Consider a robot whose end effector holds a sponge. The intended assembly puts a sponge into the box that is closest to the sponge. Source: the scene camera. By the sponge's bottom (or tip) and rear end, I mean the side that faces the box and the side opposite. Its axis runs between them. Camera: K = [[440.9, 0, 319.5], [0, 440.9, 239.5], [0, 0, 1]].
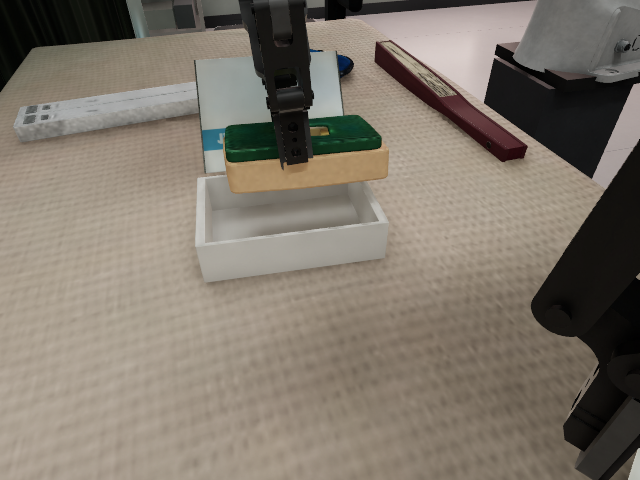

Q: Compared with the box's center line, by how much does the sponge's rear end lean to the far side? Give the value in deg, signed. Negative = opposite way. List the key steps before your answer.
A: Bottom at [303, 170]
10 mm back along its center line: [302, 157]
If it were straight, that would be at [302, 158]
The difference has a component of 1.1 px to the far side
At about 0.67 px/mm, that's 1.1 / 0.67 = 1.6 mm
Its rear end leans asin(1.6 / 10) = 9° that way, so its bottom points to the near side
Answer: 9
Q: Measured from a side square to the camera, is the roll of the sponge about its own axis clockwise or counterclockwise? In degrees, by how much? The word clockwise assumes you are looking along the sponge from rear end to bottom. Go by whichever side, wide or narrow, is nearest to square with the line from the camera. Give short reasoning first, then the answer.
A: Across its bottom, its midline runs from [226, 177] to [377, 163]
Square to the camera, that would run from [226, 174] to [378, 165]
So it's rolled about 6° counterclockwise
Answer: counterclockwise, 6 degrees
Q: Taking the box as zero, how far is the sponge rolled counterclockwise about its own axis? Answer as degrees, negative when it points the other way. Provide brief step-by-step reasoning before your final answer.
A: Across its bottom, its midline runs from [226, 177] to [377, 163]
Matched to the box, that would run from [226, 178] to [376, 162]
So it's rolled about 1° clockwise
Answer: -1
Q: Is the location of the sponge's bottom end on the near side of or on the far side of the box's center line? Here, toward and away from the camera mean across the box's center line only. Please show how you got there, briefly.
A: Bottom at [303, 170], box at [286, 197]
Gap along the axis ≈ 21.1 mm
Pushed straight in, it lands at [304, 193]
Its miss has a component of 2.9 px to the far side
Scale that way ≈ 0.72 px/mm
Offset = 2.9 / 0.72 = 4.0 mm
Answer: far side
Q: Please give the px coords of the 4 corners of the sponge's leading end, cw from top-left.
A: [227, 161], [365, 148], [390, 180], [225, 197]
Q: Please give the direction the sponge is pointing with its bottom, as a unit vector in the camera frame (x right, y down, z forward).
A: [0.04, 0.86, 0.51]
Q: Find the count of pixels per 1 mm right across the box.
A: 1.3
